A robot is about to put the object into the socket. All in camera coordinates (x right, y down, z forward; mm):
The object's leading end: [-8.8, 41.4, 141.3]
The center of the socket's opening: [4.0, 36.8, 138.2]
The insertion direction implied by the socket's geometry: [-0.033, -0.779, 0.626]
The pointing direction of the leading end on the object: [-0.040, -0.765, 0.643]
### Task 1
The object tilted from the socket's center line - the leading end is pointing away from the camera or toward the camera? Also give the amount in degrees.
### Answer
away, 1 degree
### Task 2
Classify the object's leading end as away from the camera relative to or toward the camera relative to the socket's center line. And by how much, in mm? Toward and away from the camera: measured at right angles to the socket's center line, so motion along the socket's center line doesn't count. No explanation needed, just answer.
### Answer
away, 5.4 mm
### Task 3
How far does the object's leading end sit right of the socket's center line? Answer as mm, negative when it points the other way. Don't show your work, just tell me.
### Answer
-12.8
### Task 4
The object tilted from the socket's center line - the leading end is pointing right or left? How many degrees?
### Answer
0 degrees
